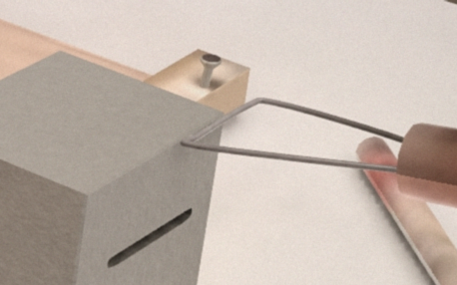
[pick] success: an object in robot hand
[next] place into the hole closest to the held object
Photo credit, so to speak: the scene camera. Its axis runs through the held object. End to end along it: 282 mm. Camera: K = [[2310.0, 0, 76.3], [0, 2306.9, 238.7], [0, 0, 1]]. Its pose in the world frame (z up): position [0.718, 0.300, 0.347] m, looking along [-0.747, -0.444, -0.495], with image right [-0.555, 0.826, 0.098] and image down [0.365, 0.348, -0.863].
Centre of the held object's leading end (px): x=215, y=121
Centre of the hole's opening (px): x=150, y=238
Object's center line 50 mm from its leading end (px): x=408, y=155
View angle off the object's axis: 61°
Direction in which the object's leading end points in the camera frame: [-0.83, -0.18, 0.53]
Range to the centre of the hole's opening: 53.7 cm
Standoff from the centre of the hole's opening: 1.4 mm
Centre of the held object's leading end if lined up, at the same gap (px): x=155, y=240
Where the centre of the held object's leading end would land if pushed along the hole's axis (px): x=210, y=119
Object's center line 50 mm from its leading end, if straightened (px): x=405, y=193
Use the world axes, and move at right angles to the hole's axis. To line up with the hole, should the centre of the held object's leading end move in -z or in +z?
-z
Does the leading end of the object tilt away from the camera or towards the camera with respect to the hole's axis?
Away
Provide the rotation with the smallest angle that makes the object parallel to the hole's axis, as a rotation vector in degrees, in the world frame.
[-11, 0, 0]
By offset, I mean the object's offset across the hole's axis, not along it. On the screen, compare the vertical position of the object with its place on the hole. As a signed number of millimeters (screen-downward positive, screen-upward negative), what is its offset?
-31.0 mm
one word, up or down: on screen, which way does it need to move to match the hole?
down
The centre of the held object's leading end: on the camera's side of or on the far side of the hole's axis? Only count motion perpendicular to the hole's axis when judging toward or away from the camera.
Far side
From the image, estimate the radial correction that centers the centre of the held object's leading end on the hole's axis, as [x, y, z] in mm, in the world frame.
[21.5, 0.0, -23.2]
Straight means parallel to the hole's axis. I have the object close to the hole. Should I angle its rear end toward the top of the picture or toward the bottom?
Bottom
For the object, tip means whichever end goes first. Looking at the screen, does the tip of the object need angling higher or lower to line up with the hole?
Higher
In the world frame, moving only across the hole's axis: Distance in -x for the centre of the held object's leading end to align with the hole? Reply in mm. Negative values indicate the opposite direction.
-21.5
